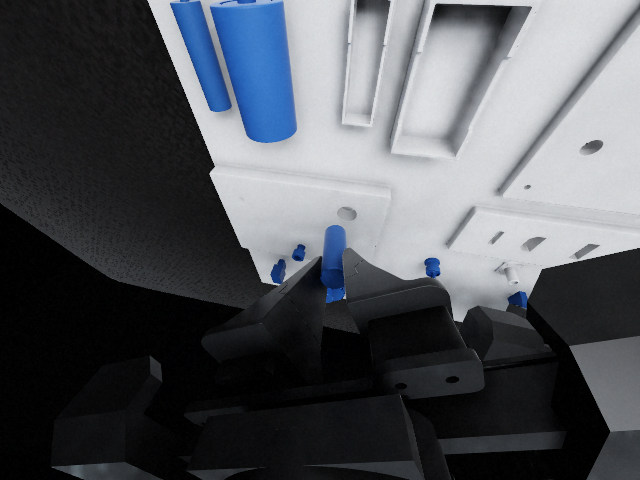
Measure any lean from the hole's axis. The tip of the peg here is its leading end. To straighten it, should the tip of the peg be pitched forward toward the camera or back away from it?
The tip should be pitched forward toward the camera.
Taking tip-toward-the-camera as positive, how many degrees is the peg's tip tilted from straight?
-20 degrees
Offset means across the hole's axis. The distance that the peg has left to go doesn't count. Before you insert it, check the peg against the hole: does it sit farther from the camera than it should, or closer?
Closer
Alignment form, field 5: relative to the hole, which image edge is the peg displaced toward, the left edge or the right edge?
Left edge
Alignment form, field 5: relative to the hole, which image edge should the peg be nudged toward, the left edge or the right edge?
Right edge
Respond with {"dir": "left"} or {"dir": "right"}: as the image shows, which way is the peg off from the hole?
{"dir": "left"}
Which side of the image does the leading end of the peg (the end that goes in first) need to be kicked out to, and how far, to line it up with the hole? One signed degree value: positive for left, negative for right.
-6°
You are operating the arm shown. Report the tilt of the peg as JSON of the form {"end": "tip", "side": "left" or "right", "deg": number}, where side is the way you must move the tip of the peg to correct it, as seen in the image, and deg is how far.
{"end": "tip", "side": "right", "deg": 6}
